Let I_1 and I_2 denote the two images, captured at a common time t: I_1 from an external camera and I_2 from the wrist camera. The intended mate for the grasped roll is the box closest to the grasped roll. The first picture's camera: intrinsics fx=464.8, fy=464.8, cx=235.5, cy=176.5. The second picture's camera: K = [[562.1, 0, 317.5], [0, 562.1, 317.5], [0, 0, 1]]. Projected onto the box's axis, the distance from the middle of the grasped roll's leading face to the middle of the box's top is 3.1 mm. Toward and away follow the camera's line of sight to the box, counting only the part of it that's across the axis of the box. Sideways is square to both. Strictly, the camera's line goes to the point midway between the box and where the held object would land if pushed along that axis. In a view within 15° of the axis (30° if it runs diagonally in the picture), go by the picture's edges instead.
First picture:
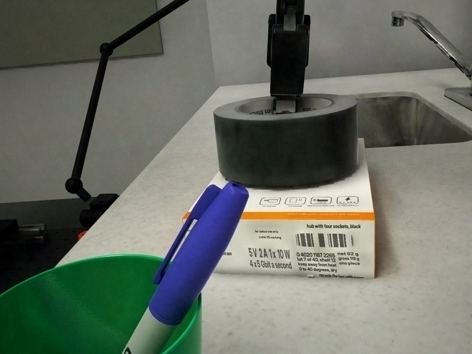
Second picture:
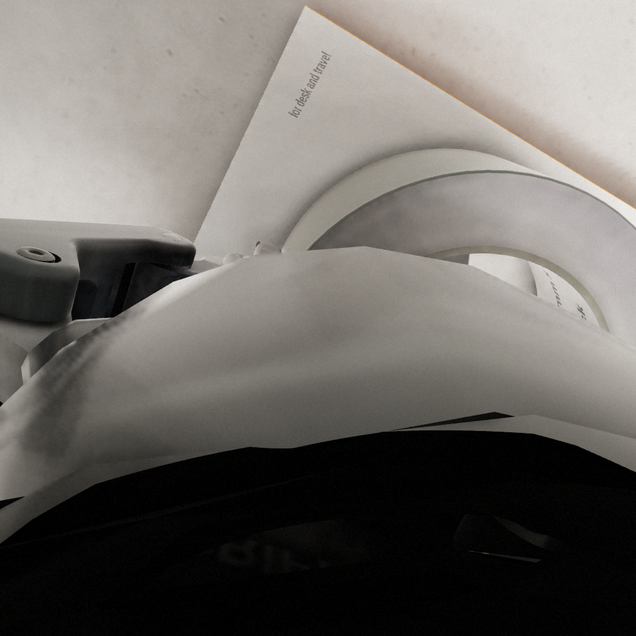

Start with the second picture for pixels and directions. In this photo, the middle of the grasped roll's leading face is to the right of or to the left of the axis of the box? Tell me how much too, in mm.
8.0 mm left
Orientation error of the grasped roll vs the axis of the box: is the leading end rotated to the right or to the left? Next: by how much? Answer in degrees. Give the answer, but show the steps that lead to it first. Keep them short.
Leading end at [430, 318]
10 mm back along its center line: [436, 329]
If it were straight, that would be at [436, 329]
The difference has a component of 0.2 px to the left
At about 2.97 px/mm, that's 0.2 / 2.97 = 0.1 mm
Its rear end leans asin(0.1 / 10) = 1° that way, so its leading end points to the right
Answer: 1° right
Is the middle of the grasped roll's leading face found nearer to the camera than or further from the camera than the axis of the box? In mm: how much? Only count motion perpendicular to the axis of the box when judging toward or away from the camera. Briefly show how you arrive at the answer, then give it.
The second picture: leading end at [430, 318], box at [457, 319]
The first picture: leading end at [287, 163], box at [290, 170]
Let g be the gap along the axis, d the offset away from the second picture's camera, and s the offset to the right in the second picture
s ≈ -8.0 mm
In the second picture it looks -5.5 mm out along the axis: 0.47 g + 0.88 d + 0.04 s = -5.5
In the first picture it looks 6.3 mm out along the axis: 0.95 g - 0.26 d - 0.19 s = 6.3
Solving: g = 3.0 mm, d = -7.5 mm
Answer: 7.5 mm nearer
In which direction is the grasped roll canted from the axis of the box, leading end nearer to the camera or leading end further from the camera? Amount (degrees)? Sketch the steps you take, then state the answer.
If it were straight, the grasped roll would be seen about 26° from end-on
It's seen about 25° from end-on
Its rear end leans 26 - 25 = 1° nearer to the camera, so its leading end points further from the camera
Answer: 1° further
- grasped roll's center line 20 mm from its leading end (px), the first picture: [286, 140]
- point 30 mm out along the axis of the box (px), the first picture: [288, 135]
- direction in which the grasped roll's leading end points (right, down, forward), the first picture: [0.09, 0.95, 0.31]
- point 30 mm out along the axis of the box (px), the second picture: [481, 357]
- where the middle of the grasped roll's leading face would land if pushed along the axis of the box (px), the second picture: [428, 314]
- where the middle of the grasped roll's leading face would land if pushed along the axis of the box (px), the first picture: [287, 166]
